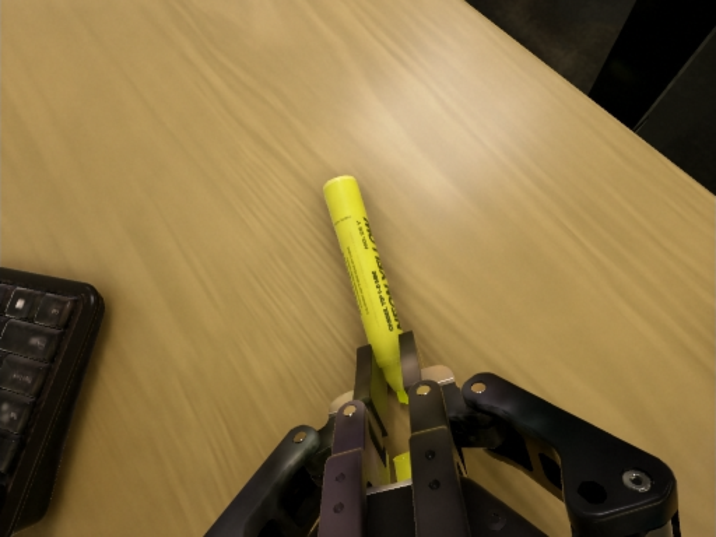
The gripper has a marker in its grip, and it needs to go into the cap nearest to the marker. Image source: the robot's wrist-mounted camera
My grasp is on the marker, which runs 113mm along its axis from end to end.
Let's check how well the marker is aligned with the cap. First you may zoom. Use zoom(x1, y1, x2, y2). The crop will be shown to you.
zoom(320, 340, 480, 500)
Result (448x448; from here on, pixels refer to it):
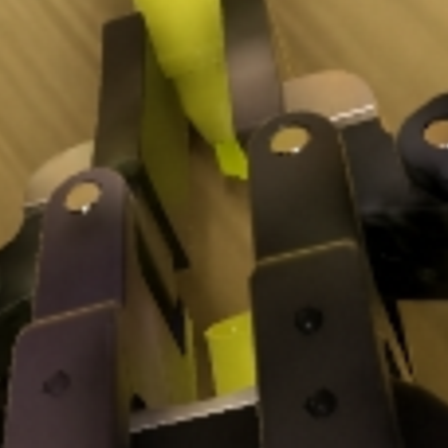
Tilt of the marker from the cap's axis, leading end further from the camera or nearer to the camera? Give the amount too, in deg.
Further, 4°
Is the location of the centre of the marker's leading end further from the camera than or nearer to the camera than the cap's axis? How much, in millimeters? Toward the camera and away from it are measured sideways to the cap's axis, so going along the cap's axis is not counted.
Unclear from this view: probably between 7 mm nearer and 6 mm further. I'd look again from closer, or from another side.
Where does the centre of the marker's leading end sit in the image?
(247, 182)
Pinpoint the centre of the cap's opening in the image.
(251, 321)
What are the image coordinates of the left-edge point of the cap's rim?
(210, 332)
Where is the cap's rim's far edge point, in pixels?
(249, 312)
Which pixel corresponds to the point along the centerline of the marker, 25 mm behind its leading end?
(201, 31)
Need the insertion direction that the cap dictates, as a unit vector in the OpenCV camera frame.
[0.26, 0.93, -0.26]
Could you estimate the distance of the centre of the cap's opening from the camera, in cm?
19.2 cm
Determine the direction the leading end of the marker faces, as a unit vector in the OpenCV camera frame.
[0.28, 0.94, -0.20]
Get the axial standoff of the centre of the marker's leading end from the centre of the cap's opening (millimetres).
20 mm
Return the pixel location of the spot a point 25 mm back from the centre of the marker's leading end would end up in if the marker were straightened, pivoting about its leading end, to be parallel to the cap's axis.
(204, 30)
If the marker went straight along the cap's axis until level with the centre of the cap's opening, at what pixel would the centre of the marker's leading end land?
(284, 310)
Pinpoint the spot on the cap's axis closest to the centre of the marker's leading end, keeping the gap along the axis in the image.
(215, 191)
